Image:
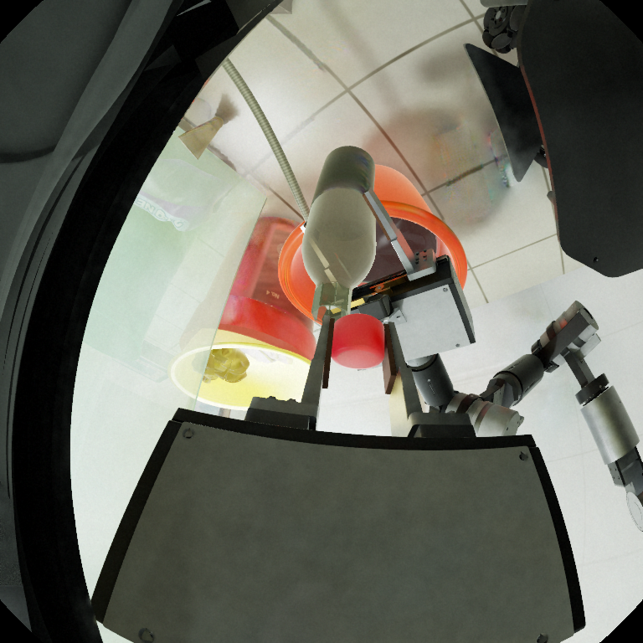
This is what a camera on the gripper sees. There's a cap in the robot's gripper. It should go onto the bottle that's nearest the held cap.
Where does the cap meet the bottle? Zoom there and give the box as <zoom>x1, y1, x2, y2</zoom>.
<zoom>260, 220, 440, 400</zoom>
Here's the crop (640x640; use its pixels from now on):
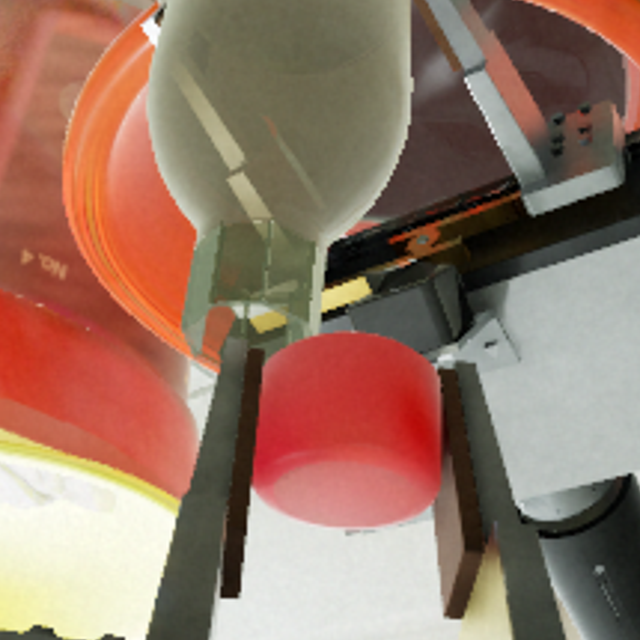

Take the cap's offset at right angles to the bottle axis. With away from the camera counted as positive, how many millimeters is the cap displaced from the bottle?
-7.5 mm
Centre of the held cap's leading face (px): (350, 377)
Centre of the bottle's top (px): (248, 341)
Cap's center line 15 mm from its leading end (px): (346, 453)
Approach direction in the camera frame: [0.11, -0.82, 0.56]
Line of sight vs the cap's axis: 57°
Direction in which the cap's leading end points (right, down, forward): [0.11, -0.83, 0.55]
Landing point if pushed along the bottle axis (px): (353, 326)
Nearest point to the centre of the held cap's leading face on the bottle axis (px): (243, 391)
